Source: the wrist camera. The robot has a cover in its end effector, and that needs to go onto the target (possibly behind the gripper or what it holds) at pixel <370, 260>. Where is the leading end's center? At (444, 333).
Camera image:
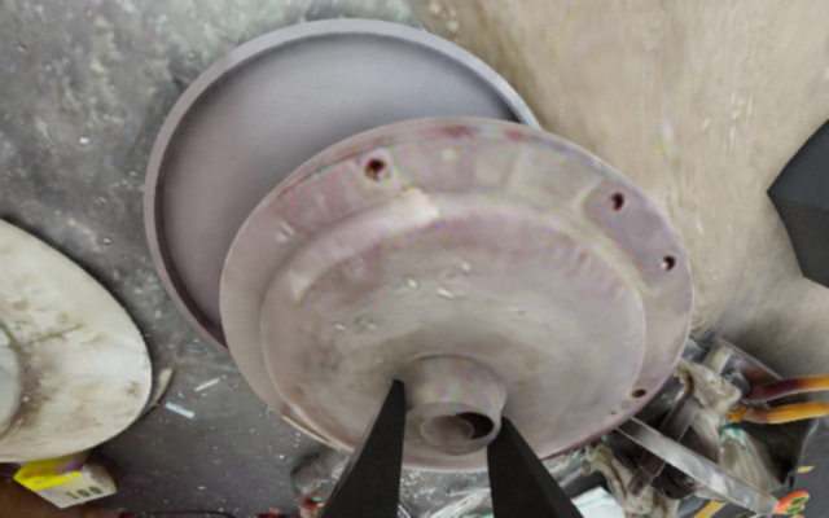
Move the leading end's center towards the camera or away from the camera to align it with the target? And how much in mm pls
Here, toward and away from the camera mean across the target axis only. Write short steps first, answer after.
Leading end at (444, 333), target at (370, 260)
Gap along the axis ≈ 25.0 mm
Pushed straight on, it lands at (435, 303)
Its miss has a component of 53.8 px away from the camera
Scale that way ≈ 1.56 px/mm
Offset = 53.8 / 1.56 = 34.5 mm
Answer: 34.5 mm towards
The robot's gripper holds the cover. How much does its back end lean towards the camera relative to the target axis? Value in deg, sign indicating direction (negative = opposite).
-3
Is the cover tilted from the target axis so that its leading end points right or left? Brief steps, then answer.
Leading end at (444, 333)
50 mm back along its center line: (446, 430)
If it were straight, that would be at (470, 424)
The difference has a component of 24.4 px left
At about 2.69 px/mm, that's 24.4 / 2.69 = 9.1 mm
Its back end leans asin(9.1 / 50) = 10° that way, so its leading end points right
Answer: right
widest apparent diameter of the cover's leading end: 430 px
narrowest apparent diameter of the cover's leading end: 325 px
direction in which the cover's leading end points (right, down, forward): [0.05, -0.54, 0.84]
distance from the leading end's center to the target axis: 45.9 mm
